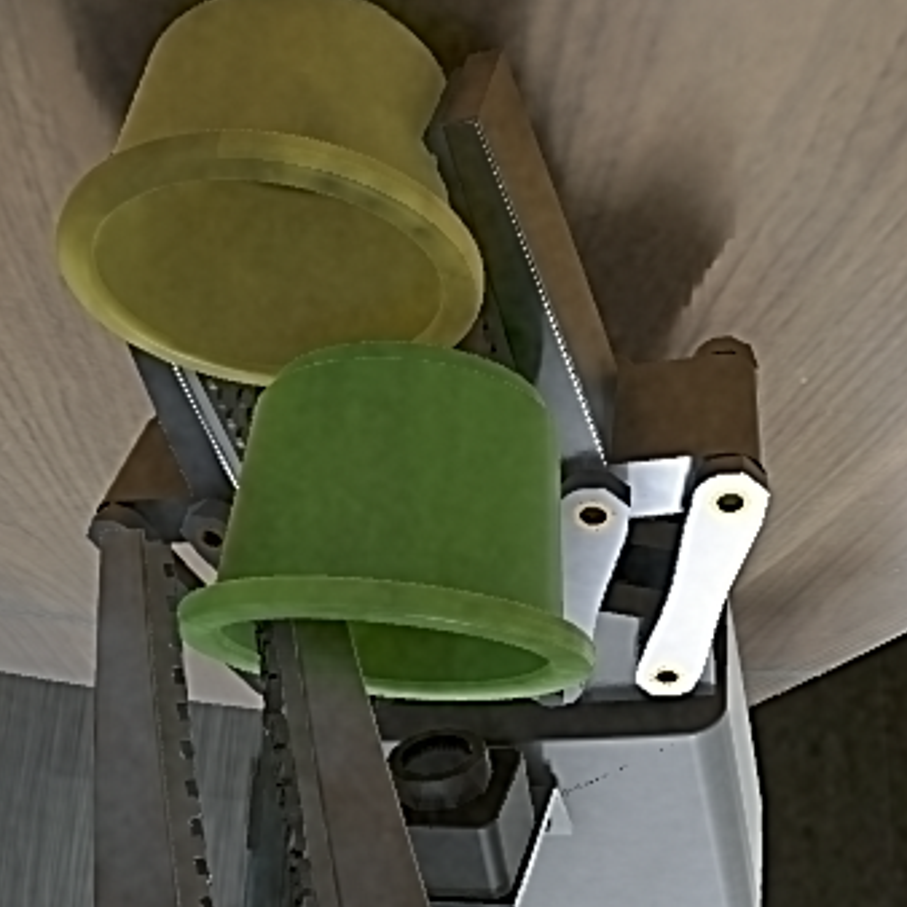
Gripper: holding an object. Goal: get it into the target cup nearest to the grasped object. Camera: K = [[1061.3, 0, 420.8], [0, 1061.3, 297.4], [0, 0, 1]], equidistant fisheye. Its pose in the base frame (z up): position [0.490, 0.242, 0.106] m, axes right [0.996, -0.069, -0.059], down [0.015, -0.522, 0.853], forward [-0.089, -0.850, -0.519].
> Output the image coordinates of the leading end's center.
(408, 407)

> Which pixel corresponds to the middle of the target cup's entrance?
(264, 292)

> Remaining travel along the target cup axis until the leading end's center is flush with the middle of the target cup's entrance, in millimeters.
8.5 mm

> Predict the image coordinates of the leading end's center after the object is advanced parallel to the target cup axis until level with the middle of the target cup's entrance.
(412, 350)

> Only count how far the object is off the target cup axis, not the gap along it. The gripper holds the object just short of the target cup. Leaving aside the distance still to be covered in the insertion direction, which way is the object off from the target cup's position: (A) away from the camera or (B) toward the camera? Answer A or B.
A

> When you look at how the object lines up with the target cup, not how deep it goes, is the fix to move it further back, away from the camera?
No

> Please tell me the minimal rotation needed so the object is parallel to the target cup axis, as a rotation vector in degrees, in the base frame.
[0, 1, 0]

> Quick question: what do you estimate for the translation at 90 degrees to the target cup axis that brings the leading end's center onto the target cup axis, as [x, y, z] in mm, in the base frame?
[-17.6, 14.6, 0.0]

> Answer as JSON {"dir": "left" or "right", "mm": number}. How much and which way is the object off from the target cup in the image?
{"dir": "right", "mm": 20.1}

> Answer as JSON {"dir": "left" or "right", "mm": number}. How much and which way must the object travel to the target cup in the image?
{"dir": "left", "mm": 20.1}

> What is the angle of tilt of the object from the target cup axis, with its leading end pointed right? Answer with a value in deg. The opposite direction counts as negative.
1.5

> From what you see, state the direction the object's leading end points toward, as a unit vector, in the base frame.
[0.03, 0.00, -1.00]
